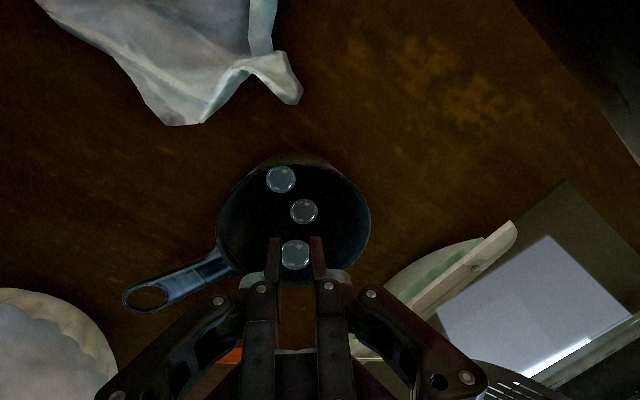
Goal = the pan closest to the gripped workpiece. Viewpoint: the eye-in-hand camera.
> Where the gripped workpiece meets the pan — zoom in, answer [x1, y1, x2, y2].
[130, 50, 420, 340]
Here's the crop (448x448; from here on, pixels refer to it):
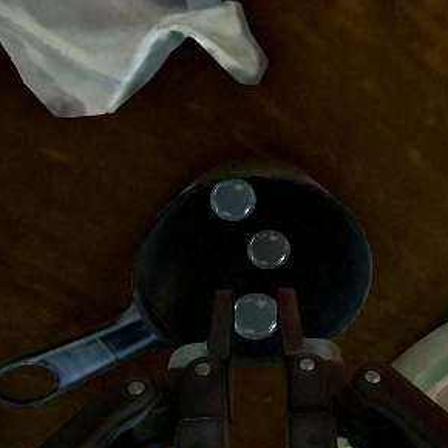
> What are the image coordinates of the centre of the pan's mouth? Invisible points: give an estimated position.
(253, 279)
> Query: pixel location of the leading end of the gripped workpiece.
(255, 311)
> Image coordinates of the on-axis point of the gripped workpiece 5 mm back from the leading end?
(255, 319)
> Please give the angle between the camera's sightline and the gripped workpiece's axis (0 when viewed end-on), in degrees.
36°
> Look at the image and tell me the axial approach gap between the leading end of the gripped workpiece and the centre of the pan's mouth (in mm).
6.0 mm
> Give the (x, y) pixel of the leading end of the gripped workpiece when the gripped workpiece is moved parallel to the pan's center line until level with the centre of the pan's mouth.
(255, 301)
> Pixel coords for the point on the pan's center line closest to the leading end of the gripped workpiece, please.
(253, 289)
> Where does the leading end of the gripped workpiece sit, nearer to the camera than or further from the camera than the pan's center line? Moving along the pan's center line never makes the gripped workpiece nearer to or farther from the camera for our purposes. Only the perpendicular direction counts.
further
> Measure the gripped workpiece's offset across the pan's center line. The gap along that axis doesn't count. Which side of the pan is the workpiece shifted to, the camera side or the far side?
The far side, 10.1 mm.
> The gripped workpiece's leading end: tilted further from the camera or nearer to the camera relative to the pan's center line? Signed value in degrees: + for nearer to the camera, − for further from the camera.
-2
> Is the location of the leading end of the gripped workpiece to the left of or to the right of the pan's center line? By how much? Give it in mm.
right, 0.9 mm
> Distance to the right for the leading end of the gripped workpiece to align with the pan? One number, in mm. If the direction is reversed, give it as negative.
-0.9
